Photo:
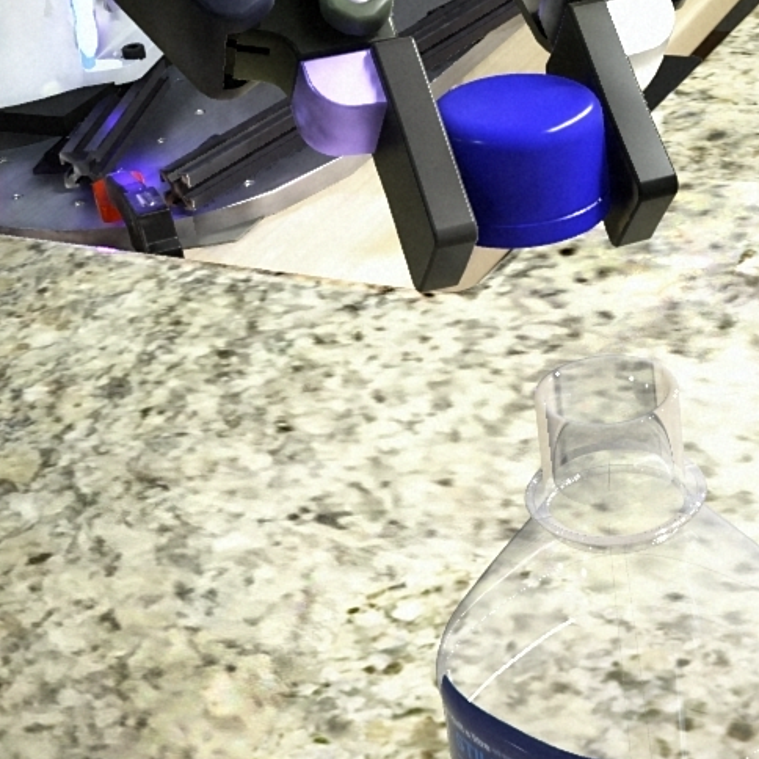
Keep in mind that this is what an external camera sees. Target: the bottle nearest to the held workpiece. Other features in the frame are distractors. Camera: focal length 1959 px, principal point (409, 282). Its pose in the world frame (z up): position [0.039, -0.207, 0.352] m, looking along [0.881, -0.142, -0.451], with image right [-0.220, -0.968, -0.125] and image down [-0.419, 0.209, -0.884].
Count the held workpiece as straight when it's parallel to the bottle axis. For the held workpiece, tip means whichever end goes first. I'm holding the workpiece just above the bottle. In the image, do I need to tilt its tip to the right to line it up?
Yes
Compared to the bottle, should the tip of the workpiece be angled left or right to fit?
Right.
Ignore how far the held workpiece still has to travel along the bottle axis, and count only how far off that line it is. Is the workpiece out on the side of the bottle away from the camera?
Yes
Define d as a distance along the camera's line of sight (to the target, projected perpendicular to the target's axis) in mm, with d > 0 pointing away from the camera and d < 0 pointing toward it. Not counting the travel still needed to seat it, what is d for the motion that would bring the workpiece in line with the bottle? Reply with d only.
-1
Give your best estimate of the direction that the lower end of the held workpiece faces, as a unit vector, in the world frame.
[0.00, 0.03, -1.00]
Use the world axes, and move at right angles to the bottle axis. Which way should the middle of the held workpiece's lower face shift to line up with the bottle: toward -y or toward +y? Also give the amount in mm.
-y, 11 mm
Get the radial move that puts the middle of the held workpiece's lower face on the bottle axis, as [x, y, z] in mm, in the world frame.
[-4.0, -10.7, 0.0]
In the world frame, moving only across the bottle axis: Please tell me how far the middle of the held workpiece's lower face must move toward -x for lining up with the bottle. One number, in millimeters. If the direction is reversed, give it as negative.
+4
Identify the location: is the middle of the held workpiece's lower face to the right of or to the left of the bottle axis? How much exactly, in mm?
Left, 11 mm
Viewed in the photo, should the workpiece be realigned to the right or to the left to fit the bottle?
Right
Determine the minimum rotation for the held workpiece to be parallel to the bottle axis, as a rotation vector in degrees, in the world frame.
[-2, 0, 0]
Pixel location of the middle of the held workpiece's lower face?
(520, 210)
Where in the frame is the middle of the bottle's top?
(606, 390)
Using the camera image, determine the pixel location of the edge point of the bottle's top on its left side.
(533, 397)
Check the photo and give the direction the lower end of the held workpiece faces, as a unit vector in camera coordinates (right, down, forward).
[0.09, 0.89, 0.45]
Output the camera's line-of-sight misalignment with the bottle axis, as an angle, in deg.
59.4°
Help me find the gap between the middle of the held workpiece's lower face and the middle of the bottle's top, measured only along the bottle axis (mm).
36 mm
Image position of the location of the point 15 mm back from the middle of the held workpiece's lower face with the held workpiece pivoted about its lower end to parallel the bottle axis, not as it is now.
(511, 127)
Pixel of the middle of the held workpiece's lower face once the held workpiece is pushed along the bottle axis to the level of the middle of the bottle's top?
(540, 393)
